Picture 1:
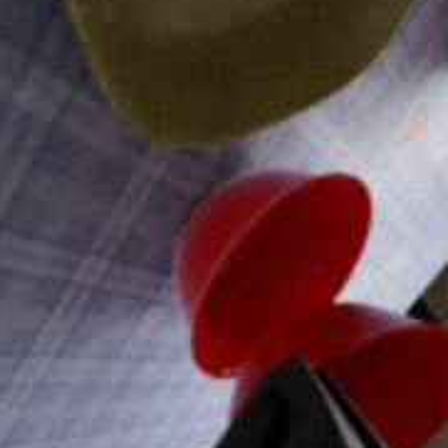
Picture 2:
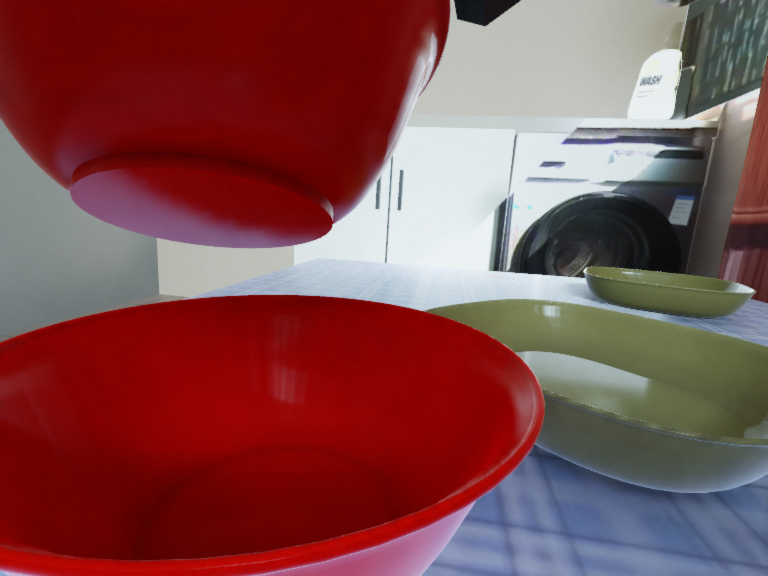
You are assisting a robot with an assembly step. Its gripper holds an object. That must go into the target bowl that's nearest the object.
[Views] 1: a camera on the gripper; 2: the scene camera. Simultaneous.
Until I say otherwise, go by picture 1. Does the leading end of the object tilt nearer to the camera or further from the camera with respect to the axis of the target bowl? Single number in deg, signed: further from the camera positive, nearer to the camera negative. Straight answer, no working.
17

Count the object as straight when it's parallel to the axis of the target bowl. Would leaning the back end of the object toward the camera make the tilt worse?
Yes

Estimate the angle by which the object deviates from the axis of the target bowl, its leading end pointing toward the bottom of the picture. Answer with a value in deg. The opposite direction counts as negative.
-10

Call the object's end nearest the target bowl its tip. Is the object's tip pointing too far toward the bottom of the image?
No

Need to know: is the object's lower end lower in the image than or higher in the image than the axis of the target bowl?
lower

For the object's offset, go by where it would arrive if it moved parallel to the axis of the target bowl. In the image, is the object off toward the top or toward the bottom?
Bottom

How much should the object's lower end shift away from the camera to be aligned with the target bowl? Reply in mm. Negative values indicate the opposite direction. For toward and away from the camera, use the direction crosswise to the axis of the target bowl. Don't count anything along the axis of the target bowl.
3.1

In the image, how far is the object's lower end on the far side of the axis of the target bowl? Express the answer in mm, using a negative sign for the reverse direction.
-3.1
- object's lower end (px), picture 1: [300, 354]
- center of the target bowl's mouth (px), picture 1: [289, 286]
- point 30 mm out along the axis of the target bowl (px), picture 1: [336, 326]
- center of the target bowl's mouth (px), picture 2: [277, 347]
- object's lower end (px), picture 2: [217, 219]
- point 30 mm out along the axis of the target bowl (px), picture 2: [278, 211]
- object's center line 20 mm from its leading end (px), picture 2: [221, 140]
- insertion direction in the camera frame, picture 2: [-0.06, 0.98, 0.18]
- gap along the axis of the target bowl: 27.2 mm
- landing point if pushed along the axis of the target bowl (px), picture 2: [219, 330]
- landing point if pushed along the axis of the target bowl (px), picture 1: [259, 316]
